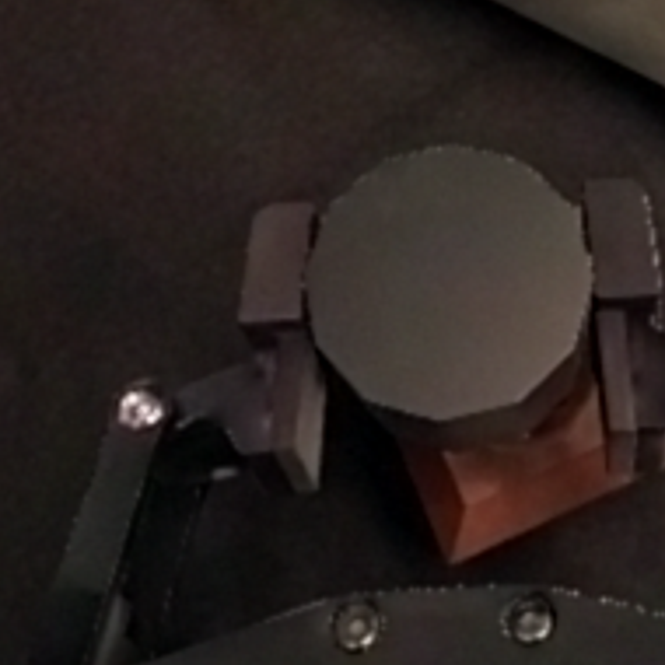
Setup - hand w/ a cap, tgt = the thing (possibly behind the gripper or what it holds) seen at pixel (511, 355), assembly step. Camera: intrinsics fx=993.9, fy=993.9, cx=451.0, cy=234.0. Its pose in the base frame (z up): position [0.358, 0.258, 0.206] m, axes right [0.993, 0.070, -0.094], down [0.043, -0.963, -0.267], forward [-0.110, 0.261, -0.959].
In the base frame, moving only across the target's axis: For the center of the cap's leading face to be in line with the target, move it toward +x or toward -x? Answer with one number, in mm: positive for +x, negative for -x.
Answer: 7
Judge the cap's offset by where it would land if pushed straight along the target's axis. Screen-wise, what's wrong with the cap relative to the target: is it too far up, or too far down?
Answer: It's too far up on the screen.
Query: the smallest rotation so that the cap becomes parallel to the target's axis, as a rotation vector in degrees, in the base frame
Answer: [6, 0, 0]
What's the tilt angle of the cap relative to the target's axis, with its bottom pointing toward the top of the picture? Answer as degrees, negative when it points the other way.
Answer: -6
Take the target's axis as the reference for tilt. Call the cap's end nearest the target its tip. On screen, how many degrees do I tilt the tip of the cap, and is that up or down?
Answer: 6°, up
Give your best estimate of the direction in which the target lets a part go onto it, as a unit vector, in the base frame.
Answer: [0.00, 0.00, -1.00]
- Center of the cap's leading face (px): (461, 327)
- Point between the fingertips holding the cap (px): (452, 253)
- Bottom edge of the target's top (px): (513, 443)
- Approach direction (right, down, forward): [0.09, 0.27, 0.96]
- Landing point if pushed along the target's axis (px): (465, 336)
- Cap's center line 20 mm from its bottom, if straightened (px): (447, 298)
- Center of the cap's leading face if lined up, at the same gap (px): (510, 347)
